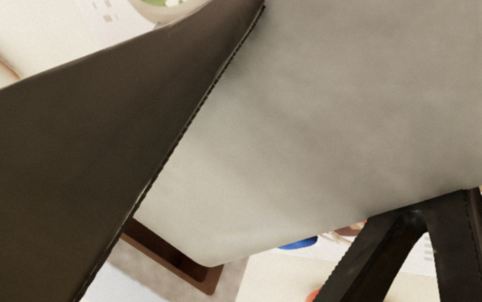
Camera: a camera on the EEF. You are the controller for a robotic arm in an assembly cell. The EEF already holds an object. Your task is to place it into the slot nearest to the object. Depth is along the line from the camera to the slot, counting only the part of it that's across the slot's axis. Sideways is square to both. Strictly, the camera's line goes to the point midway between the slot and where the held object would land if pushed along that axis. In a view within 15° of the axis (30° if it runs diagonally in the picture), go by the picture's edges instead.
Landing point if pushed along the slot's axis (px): (154, 207)
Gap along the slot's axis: 3 mm
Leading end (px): (159, 204)
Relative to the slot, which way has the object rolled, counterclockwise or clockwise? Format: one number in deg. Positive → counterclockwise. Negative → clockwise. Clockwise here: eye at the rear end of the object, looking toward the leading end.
-2
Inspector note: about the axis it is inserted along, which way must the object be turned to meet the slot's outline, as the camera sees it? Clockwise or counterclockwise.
counterclockwise
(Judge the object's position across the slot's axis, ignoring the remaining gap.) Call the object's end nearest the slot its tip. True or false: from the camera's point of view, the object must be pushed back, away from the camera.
False
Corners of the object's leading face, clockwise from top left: (117, 141), (222, 220), (201, 268), (85, 185)
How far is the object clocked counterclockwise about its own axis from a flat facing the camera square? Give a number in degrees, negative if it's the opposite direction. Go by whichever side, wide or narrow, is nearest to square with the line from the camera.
25
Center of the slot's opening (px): (154, 217)
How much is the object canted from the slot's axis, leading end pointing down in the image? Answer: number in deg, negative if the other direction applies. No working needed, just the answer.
1
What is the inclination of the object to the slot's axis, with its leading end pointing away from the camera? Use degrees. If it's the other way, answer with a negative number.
1
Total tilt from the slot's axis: 2°
